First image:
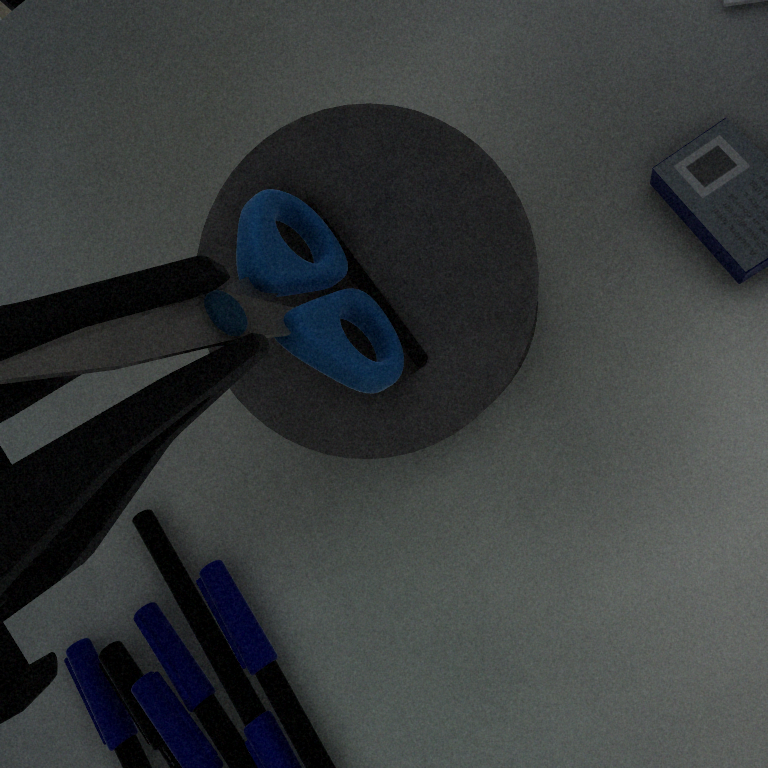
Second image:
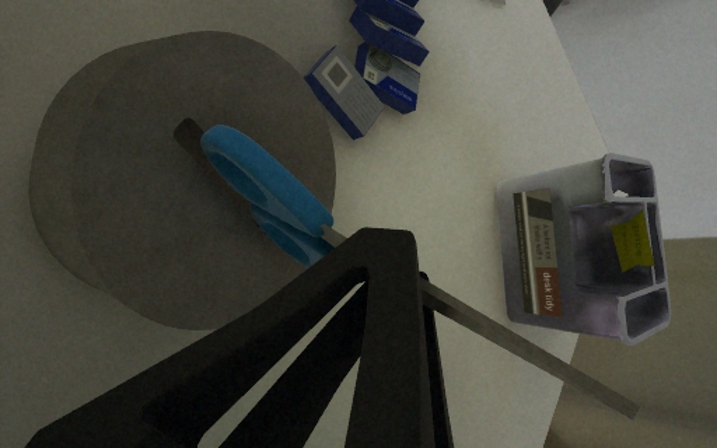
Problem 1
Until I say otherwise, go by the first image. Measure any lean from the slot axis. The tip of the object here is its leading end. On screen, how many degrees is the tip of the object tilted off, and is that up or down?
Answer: 8°, up
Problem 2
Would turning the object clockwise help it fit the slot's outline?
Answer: No.
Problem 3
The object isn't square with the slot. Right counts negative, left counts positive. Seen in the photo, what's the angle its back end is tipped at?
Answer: 8°
